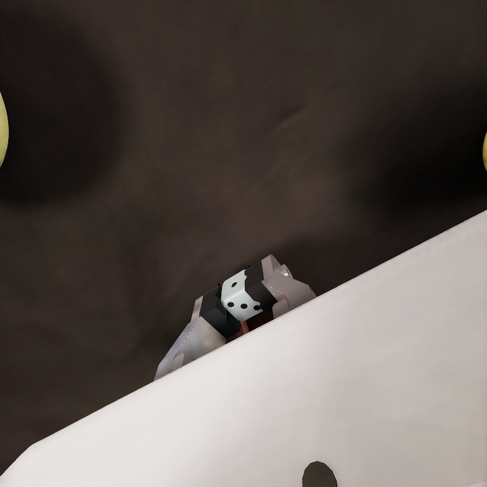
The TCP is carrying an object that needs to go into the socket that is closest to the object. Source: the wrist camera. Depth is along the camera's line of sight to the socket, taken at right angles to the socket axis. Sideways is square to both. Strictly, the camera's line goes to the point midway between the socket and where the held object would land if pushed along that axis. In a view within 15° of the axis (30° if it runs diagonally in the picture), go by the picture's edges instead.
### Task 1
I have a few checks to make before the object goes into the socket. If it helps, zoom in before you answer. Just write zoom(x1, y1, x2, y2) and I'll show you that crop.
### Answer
zoom(210, 260, 310, 360)
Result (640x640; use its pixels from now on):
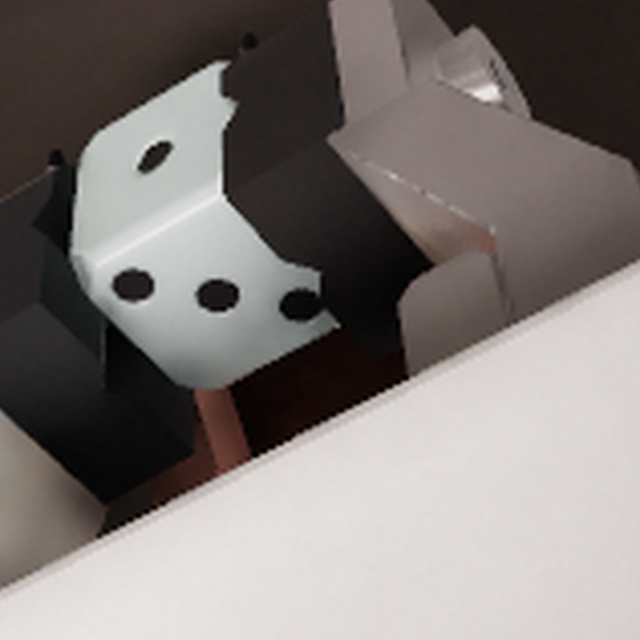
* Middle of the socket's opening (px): (286, 346)
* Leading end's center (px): (277, 288)
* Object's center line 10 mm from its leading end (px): (200, 205)
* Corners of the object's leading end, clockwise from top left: (194, 263), (355, 174), (374, 317), (193, 412)
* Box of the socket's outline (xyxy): [169, 214, 417, 490]
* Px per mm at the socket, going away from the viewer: 10.6
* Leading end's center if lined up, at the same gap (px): (253, 312)
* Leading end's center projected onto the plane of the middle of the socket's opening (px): (309, 322)
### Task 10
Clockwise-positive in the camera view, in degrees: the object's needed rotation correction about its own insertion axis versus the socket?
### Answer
-8.8°
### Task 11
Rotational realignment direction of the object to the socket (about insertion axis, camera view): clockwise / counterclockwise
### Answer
counterclockwise
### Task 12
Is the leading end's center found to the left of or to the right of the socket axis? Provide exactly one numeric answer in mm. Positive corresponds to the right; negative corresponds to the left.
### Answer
2.6
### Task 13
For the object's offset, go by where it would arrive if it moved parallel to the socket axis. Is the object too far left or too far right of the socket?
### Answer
right
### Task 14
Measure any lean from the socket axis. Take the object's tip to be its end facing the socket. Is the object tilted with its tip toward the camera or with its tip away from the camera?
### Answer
It's tilted 16.7° with its tip toward the camera.
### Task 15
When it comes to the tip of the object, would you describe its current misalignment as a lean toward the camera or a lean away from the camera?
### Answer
Toward
